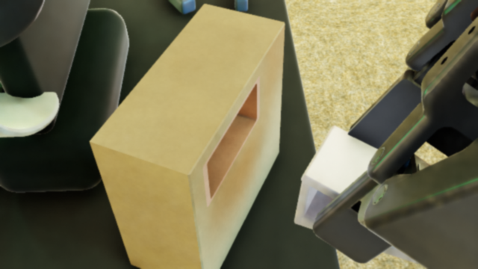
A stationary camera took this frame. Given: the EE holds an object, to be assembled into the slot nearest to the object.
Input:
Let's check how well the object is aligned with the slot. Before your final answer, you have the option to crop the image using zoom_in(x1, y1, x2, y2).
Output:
zoom_in(160, 39, 390, 269)
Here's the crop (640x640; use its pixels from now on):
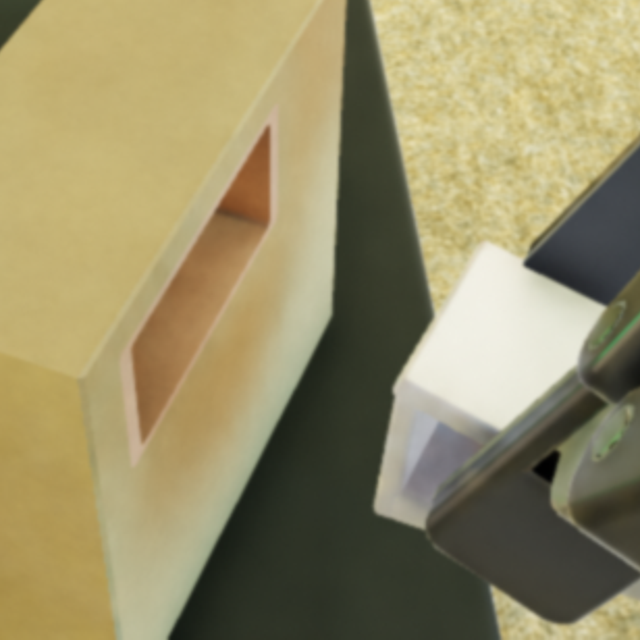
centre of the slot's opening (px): (207, 279)
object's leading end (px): (426, 365)
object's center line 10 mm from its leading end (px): (501, 387)
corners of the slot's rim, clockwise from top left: (269, 121), (269, 224), (141, 447), (130, 346)
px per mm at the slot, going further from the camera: 2.2
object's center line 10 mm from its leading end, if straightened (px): (501, 388)

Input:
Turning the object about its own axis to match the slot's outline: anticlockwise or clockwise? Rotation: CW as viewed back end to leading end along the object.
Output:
anticlockwise

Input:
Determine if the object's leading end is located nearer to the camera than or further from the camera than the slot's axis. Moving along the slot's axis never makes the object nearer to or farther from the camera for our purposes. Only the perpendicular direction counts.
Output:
further

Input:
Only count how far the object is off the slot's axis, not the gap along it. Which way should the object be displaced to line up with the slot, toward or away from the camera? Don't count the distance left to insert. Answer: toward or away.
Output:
toward

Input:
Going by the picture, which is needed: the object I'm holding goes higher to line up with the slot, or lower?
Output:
higher

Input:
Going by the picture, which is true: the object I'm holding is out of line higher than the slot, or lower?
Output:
lower

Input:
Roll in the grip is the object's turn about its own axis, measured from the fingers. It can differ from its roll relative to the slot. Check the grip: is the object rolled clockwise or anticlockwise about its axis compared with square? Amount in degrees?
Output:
16° clockwise

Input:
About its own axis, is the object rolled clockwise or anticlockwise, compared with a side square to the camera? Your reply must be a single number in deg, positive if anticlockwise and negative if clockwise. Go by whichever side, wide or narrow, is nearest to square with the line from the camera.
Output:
+30

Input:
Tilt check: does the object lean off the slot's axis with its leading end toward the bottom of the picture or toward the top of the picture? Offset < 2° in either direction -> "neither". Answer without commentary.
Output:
neither

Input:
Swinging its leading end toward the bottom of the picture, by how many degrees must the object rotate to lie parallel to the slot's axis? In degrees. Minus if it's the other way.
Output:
-1
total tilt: 1°
